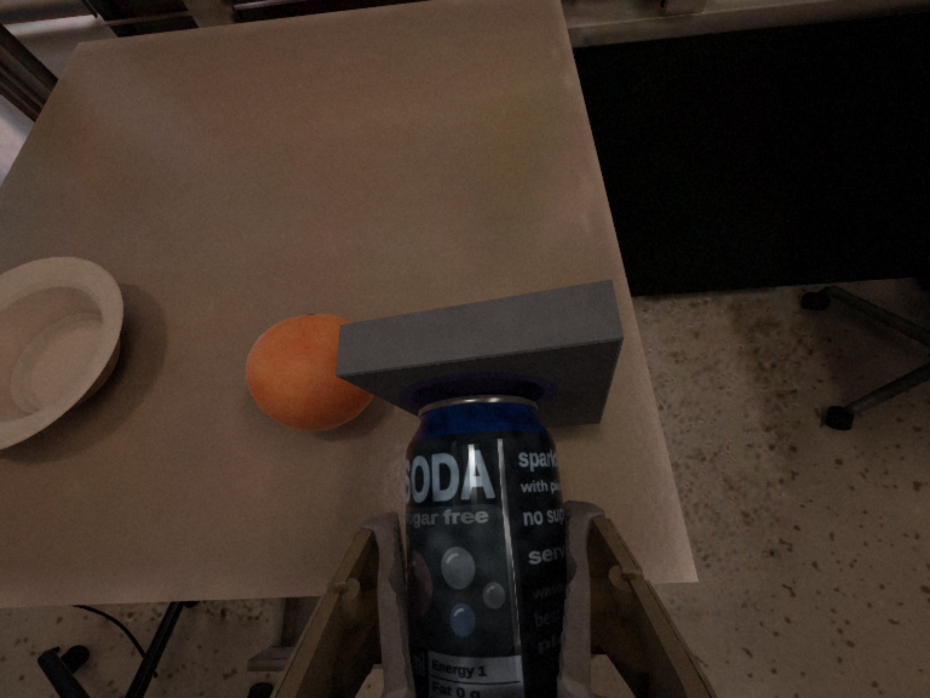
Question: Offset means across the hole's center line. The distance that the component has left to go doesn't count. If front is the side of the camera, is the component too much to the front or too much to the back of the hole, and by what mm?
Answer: Too much to the back, 5.2 mm.
